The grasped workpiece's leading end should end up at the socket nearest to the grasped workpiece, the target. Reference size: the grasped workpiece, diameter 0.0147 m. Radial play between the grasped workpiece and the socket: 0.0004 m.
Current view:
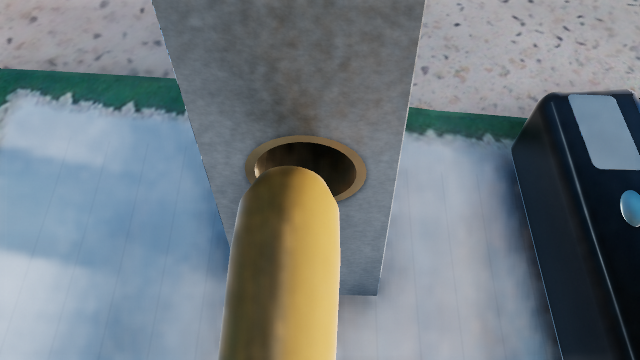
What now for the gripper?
Tilt the grasped workpiece's back end 8 degrees to the far side, pivoting on its leading end. Shift the grasped workpiece 2 mm right and 1 mm to the far side. Then push it straight in.
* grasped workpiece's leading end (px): (291, 186)
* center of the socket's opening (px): (305, 173)
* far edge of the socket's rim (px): (303, 200)
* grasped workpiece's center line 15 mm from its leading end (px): (284, 272)
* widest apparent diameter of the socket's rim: 102 px
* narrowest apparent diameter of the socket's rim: 58 px
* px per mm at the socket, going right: 6.5
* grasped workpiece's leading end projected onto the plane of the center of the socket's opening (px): (292, 169)
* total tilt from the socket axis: 8 degrees
